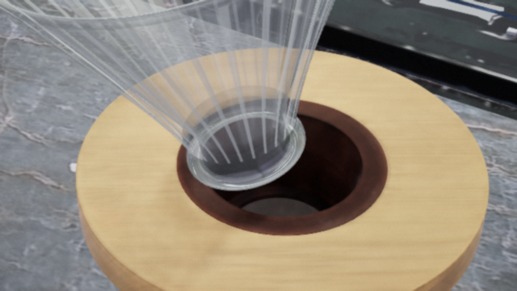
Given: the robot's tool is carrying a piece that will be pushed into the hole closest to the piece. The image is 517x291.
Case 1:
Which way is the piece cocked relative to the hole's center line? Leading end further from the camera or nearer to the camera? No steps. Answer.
further
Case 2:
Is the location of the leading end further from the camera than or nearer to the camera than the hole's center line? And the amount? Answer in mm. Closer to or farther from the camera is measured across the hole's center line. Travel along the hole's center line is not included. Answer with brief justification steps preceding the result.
Leading end at (246, 149), hole at (282, 161)
Gap along the axis ≈ 12.9 mm
Pushed straight in, it lands at (246, 184)
Its miss has a component of 24.1 px nearer to the camera
Scale that way ≈ 2.26 px/mm
Offset = 24.1 / 2.26 = 10.7 mm
Answer: nearer, 10.7 mm
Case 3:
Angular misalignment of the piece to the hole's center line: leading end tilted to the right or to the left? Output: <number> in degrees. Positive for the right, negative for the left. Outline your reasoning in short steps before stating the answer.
Leading end at (246, 149)
30 mm back along its center line: (221, 64)
If it were straight, that would be at (247, 59)
The difference has a component of 26.3 px to the left
At about 3.87 px/mm, that's 26.3 / 3.87 = 6.8 mm
Its tail end leans asin(6.8 / 30) = 13° that way, so its leading end points to the right
Answer: 13
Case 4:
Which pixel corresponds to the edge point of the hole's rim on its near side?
(281, 216)
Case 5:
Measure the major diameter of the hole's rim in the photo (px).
159 px
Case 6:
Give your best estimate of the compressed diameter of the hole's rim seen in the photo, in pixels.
102 px
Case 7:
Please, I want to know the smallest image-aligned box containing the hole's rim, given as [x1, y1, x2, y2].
[203, 113, 361, 215]
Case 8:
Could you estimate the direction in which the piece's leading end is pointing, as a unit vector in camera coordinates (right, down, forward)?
[0.21, 0.73, 0.65]
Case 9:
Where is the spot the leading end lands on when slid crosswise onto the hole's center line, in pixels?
(283, 126)
